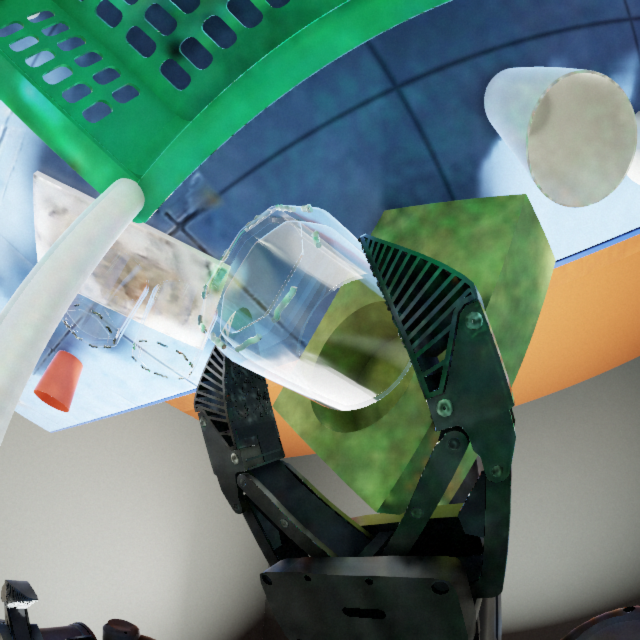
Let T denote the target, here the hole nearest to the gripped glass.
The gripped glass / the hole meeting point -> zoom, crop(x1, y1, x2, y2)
crop(190, 190, 570, 570)
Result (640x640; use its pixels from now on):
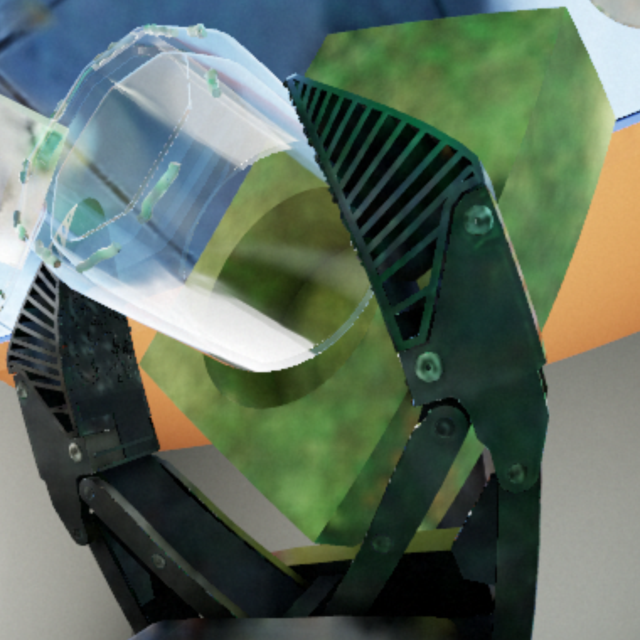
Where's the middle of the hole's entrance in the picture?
(283, 291)
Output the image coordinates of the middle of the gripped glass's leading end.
(273, 249)
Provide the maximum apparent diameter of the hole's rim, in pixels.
242
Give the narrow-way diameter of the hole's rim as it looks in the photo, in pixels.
156
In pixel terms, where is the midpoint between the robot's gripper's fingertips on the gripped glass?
(156, 95)
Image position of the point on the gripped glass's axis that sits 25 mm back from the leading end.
(223, 215)
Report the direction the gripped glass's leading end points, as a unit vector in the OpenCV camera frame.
[0.60, 0.40, 0.69]
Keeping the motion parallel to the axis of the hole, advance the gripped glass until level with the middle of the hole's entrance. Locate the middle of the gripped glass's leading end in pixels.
(299, 266)
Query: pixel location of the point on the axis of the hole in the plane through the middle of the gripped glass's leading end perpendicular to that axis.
(257, 274)
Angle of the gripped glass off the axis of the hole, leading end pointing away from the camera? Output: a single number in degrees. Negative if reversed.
14
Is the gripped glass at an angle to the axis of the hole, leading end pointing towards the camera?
No
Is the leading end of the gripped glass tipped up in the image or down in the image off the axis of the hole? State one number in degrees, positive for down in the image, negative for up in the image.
0
